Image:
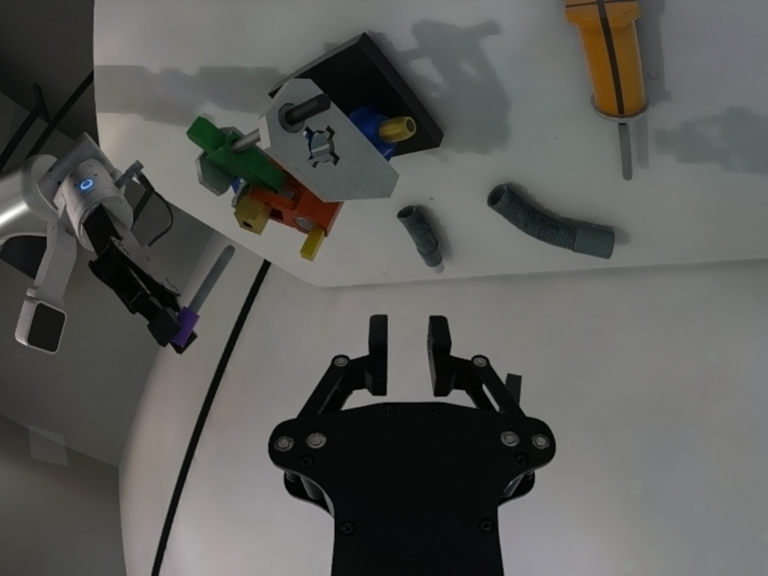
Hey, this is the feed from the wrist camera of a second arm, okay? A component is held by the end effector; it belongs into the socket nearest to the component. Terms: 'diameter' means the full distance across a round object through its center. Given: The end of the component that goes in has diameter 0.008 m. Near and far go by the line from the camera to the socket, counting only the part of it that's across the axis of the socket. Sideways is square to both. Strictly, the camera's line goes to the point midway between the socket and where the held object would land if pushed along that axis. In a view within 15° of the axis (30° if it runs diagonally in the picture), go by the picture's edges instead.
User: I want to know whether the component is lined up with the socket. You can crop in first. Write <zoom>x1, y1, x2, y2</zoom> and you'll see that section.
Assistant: <zoom>190, 190, 290, 290</zoom>
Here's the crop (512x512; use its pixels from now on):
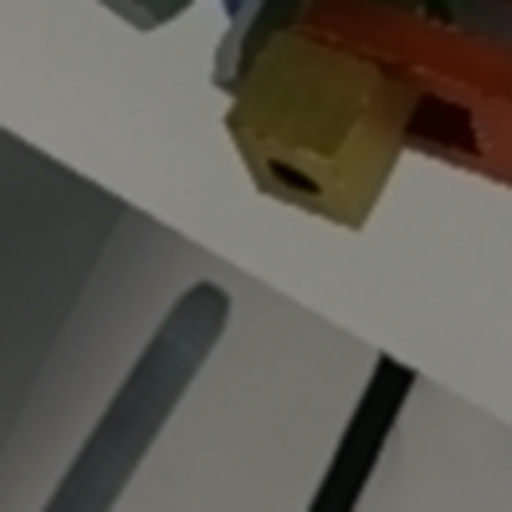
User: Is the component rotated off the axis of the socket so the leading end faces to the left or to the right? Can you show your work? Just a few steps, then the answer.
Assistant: Leading end at [217, 288]
30 mm back along its center line: [97, 475]
If it were straight, that would be at [120, 487]
The difference has a component of 25.7 px to the left
At about 7.4 px/mm, that's 25.7 / 7.4 = 3.5 mm
Its rear end leans asin(3.5 / 30) = 7° that way, so its leading end points to the right
Answer: Right
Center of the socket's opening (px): [292, 178]
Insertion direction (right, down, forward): [0.33, -0.89, 0.30]
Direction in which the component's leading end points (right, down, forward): [0.44, -0.84, 0.31]
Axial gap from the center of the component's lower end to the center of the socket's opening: 21.6 mm
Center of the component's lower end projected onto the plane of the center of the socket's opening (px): [288, 153]
